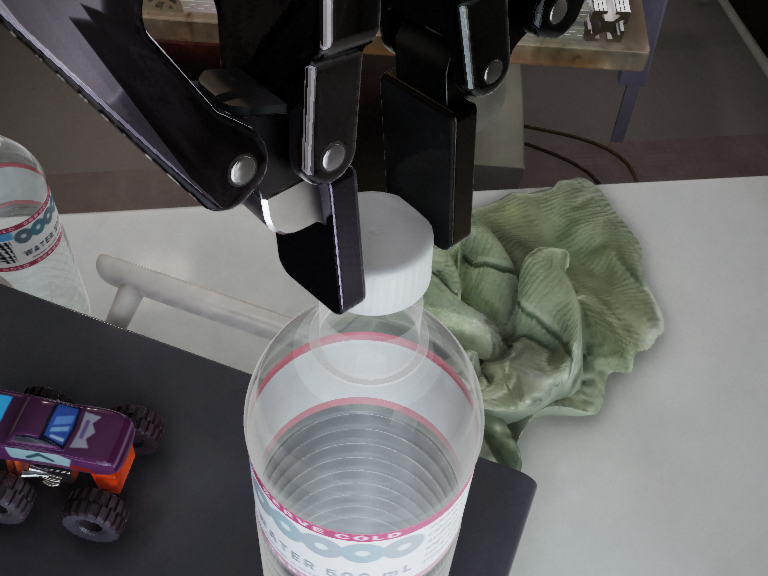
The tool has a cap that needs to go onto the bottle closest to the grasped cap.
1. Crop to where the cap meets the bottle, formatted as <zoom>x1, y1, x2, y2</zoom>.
<zoom>230, 130, 490, 390</zoom>
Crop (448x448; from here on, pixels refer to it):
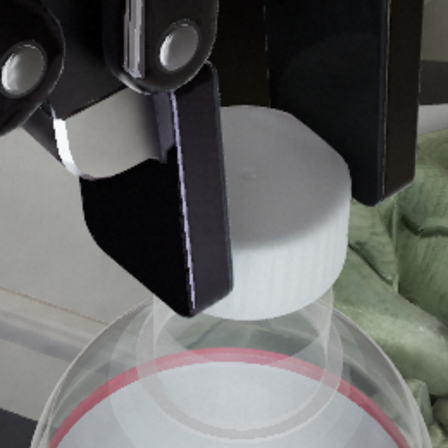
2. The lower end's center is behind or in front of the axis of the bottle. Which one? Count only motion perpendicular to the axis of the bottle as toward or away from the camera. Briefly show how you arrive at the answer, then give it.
Lower end at [244, 240], bottle at [240, 350]
Gap along the axis ≈ 14.9 mm
Pushed straight on, it lands at [241, 310]
Its miss has a component of 40.1 px away from the viewer
Scale that way ≈ 5.61 px/mm
Offset = 40.1 / 5.61 = 7.1 mm
Answer: behind
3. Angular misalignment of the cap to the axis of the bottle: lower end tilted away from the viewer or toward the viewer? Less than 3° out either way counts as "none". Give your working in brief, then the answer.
Lower end at [244, 240]
10 mm back along its center line: [246, 188]
If it were straight, that would be at [246, 189]
The difference has a component of 0.5 px away from the viewer
At about 5.62 px/mm, that's 0.5 / 5.62 = 0.1 mm
Its top leans asin(0.1 / 10) = 1° that way, so its lower end points toward the viewer
Answer: none
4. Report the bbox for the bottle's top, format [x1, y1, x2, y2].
[135, 272, 342, 437]
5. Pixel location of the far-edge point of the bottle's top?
[243, 271]
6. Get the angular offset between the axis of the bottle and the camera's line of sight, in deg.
38°
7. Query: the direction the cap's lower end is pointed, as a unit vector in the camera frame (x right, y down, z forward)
[-0.04, 0.66, 0.75]
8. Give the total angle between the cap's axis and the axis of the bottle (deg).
1°
